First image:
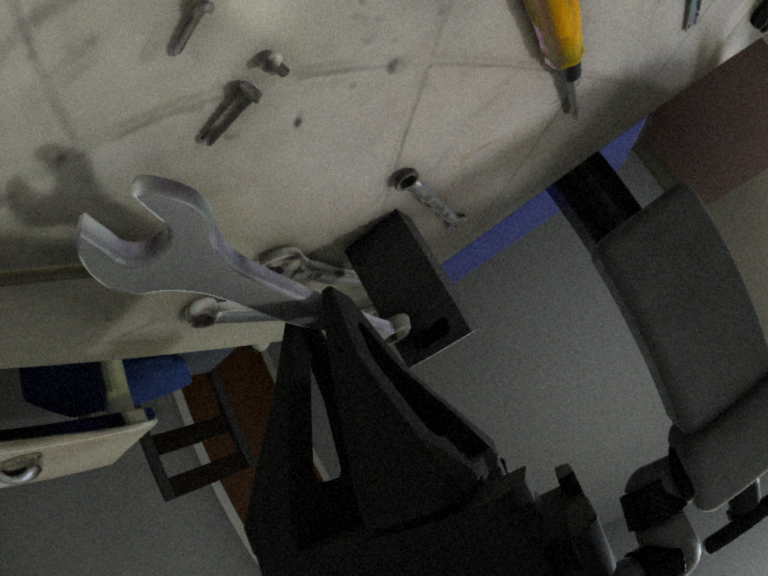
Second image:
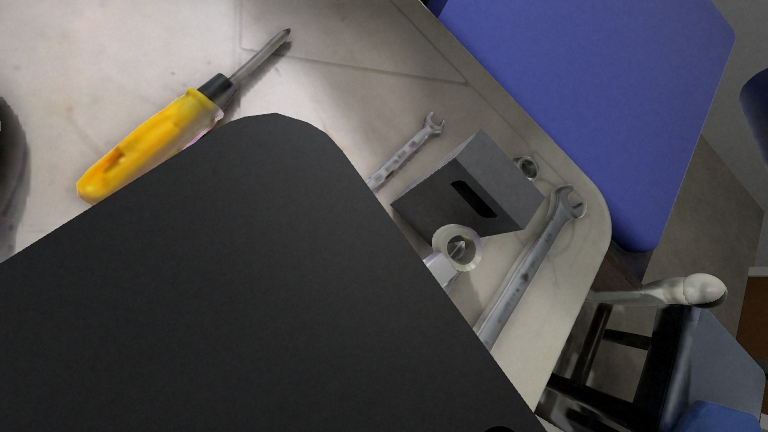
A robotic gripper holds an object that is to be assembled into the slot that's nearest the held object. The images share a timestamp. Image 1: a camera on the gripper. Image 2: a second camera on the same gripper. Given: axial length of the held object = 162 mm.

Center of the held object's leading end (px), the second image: (474, 233)

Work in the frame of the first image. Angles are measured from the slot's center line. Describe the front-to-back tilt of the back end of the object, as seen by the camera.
Leaning toward the camera

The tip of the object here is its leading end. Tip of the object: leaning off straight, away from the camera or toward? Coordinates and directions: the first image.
Away
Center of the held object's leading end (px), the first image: (398, 334)
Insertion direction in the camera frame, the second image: [0.64, -0.68, 0.35]
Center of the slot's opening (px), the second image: (473, 199)
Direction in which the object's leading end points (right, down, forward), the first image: [0.40, 0.27, 0.88]
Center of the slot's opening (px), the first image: (430, 334)

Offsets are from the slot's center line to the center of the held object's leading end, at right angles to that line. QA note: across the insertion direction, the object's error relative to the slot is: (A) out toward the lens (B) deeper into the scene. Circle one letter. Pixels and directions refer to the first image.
B

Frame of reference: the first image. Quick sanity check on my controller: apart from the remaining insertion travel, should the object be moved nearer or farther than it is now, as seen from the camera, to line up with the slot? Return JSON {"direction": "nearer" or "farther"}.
{"direction": "nearer"}
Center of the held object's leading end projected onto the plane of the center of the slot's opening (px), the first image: (403, 333)
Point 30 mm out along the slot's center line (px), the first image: (410, 340)
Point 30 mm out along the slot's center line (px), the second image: (436, 246)
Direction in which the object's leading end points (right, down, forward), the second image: [0.79, -0.58, 0.19]

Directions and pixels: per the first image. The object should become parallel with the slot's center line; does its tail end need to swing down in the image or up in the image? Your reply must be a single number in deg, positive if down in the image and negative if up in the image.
13

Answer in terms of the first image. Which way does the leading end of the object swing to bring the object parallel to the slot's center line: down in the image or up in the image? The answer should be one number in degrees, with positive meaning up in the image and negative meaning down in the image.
13
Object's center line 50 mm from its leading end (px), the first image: (356, 318)
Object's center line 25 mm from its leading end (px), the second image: (436, 264)
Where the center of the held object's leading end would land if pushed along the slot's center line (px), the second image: (481, 224)

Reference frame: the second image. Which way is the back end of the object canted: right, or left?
It's canted left.

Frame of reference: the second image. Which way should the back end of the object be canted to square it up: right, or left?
It should be canted right.
